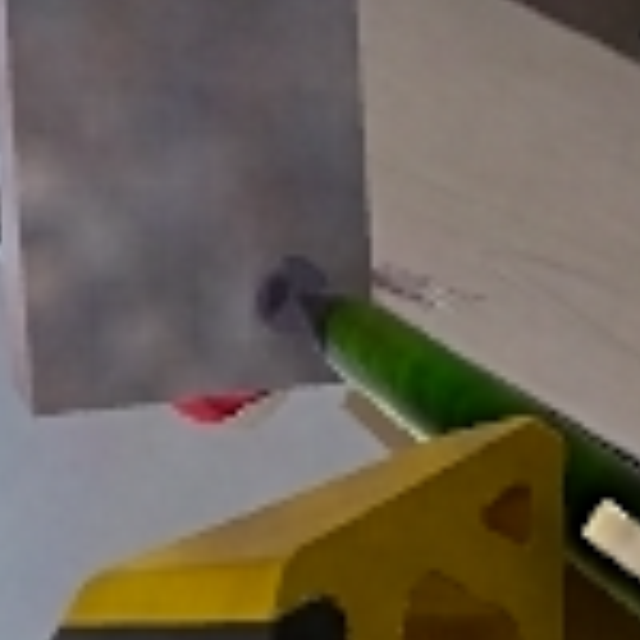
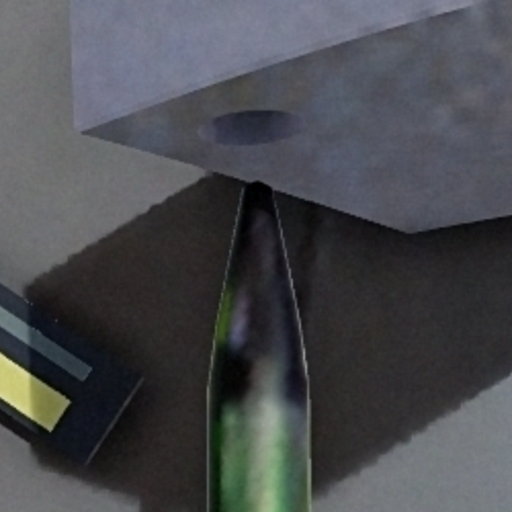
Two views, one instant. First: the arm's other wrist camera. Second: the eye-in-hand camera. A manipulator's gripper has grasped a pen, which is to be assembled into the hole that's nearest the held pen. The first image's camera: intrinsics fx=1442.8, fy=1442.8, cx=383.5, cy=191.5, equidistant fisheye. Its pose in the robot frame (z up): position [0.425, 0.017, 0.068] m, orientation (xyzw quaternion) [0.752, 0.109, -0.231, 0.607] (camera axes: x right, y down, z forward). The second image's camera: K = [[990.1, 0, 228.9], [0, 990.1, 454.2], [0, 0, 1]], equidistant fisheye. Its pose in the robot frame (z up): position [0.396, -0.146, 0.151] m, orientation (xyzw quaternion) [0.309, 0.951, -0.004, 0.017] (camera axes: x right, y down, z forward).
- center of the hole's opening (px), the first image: [292, 296]
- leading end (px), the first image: [304, 297]
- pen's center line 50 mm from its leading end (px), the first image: [457, 408]
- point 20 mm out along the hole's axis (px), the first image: [340, 311]
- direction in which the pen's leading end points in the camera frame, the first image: [-0.36, -0.16, 0.92]
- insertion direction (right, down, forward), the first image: [-0.36, -0.03, 0.93]
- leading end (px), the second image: [257, 179]
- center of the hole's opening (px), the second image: [251, 128]
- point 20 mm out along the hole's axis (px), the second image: [268, 324]
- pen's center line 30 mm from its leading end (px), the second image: [259, 482]
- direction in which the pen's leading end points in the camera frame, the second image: [0.00, -0.99, 0.10]
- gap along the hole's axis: 5 mm
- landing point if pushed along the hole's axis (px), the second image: [253, 129]
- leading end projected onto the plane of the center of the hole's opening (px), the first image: [292, 293]
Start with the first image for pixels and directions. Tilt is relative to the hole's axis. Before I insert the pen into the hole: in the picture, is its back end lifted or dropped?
Dropped
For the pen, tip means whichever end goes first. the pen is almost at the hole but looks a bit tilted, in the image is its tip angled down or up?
its tip is angled up.
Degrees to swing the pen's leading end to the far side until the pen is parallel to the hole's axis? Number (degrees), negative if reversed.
+3
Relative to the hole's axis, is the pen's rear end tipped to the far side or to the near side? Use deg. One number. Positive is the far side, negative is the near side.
+3
